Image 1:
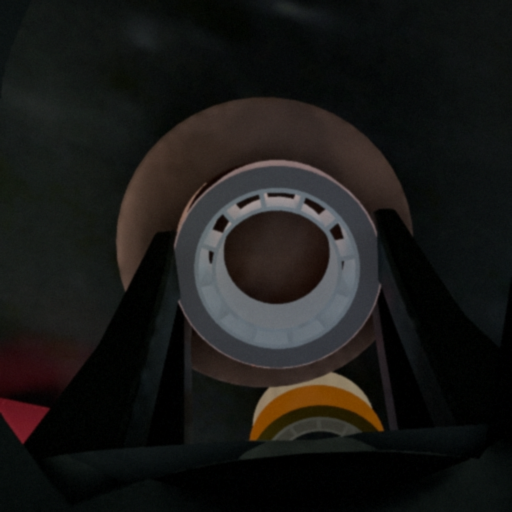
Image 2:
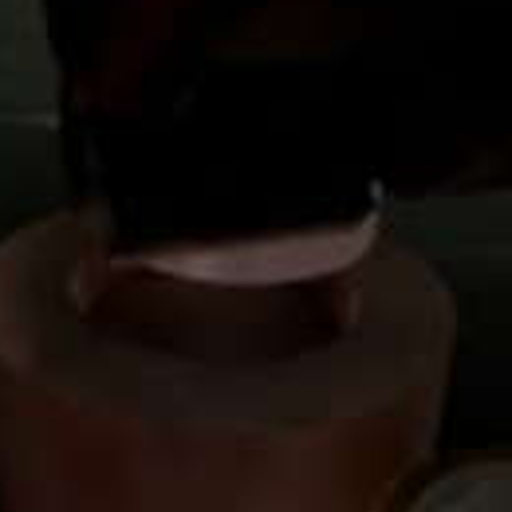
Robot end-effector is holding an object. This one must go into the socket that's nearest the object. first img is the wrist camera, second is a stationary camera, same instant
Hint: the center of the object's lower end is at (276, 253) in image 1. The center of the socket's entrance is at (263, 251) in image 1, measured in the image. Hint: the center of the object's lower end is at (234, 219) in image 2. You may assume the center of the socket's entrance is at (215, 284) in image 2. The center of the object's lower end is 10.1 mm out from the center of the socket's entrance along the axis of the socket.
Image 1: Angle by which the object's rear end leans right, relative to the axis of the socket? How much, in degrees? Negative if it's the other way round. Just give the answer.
0
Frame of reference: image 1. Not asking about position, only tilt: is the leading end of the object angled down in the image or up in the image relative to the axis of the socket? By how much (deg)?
1 degree down
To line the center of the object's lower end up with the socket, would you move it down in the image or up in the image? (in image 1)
down
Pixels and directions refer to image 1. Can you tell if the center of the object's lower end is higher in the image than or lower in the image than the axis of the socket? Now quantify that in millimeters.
1.9 mm higher
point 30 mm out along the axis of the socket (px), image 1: (260, 284)
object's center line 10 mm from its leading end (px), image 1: (276, 263)
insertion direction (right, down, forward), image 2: [-0.13, 0.92, 0.37]
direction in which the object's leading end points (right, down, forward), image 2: [-0.12, 0.92, 0.36]
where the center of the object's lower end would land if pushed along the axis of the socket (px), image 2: (230, 276)
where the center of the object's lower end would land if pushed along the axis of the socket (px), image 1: (276, 244)
